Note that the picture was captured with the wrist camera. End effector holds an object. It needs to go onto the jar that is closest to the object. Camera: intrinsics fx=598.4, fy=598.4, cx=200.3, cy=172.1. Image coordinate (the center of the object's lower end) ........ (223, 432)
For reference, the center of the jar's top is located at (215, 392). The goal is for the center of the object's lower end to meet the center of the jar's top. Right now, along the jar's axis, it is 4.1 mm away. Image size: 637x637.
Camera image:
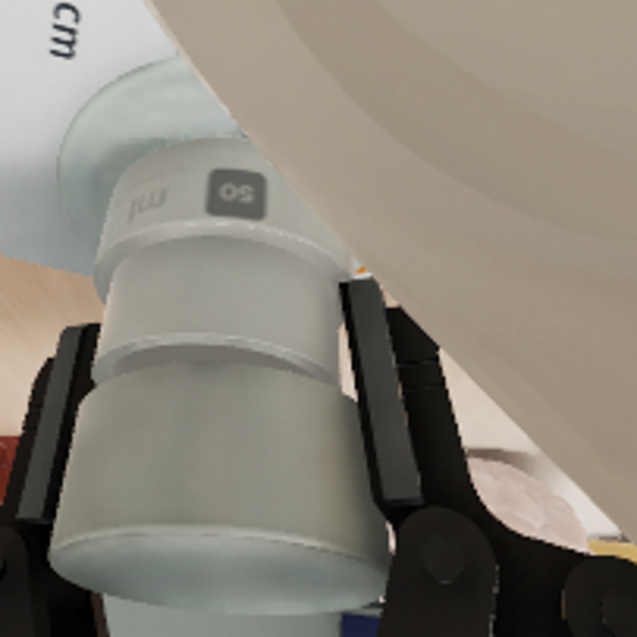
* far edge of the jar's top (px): (213, 432)
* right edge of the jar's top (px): (341, 404)
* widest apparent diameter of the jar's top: 253 px
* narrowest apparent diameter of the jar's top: 95 px
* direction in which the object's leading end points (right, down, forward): [0.06, -0.71, 0.71]
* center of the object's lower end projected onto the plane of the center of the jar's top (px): (225, 409)
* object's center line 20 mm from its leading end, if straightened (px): (215, 560)
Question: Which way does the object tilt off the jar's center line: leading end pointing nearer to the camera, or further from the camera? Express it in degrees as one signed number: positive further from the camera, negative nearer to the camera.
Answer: 4.2
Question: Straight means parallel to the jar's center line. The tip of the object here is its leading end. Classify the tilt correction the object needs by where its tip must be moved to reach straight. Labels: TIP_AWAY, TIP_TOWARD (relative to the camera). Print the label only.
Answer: TIP_TOWARD
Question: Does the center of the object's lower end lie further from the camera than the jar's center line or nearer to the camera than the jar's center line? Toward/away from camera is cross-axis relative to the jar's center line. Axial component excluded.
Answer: further
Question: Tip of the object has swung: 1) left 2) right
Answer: 1
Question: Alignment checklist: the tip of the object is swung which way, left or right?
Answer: left
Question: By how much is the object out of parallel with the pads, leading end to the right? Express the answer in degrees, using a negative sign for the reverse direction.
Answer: 0.0
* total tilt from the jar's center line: 4.6°
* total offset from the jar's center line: 8.4 mm
